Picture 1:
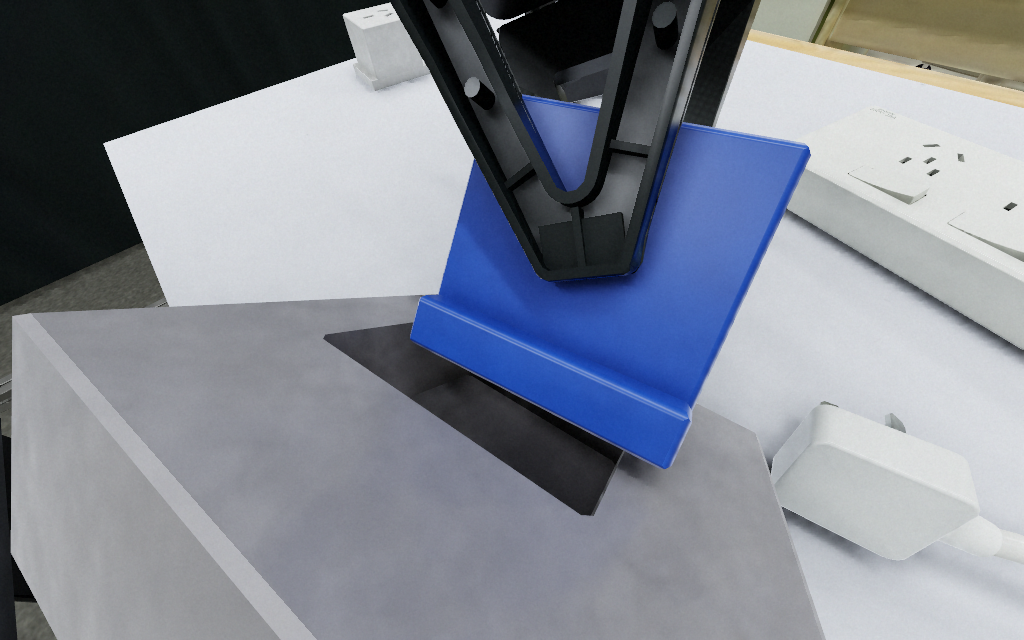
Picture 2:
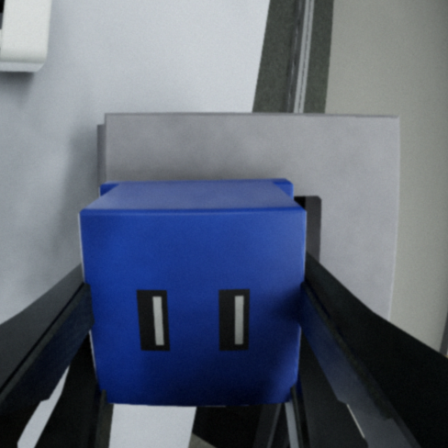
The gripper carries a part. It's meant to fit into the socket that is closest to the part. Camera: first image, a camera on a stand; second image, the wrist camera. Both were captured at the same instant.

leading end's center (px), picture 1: (569, 365)
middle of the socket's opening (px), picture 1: (519, 370)
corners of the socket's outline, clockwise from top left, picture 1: (318, 335), (491, 311), (652, 393), (590, 521)
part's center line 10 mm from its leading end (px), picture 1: (585, 322)
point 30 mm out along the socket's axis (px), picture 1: (577, 225)
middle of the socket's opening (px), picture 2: (231, 273)
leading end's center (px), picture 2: (197, 255)
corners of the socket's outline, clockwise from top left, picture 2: (139, 196), (321, 195), (314, 337), (143, 341)
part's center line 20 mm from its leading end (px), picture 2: (196, 279)
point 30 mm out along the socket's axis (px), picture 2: (239, 309)
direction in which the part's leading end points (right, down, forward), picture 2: [-0.01, -0.06, 1.00]
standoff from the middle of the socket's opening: 2.5 mm
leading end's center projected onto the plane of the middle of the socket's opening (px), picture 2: (197, 253)
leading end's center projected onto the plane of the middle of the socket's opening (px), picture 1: (565, 375)
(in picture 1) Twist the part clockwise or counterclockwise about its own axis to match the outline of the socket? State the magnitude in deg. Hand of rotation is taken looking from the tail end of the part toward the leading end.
1° clockwise
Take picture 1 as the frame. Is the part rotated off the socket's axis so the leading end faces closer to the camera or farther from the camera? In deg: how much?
1° closer
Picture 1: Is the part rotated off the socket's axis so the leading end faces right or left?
right
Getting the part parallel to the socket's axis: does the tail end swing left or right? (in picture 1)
right
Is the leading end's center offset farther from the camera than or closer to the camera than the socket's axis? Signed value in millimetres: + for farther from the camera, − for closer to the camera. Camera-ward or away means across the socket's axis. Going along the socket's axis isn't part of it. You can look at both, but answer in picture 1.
8.2
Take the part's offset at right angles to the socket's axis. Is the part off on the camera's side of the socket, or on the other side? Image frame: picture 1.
the other side
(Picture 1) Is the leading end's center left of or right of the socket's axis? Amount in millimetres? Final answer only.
9.0 mm right
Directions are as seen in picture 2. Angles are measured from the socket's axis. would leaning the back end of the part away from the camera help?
no
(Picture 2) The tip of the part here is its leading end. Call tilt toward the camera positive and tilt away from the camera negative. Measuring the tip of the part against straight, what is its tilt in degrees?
+3°
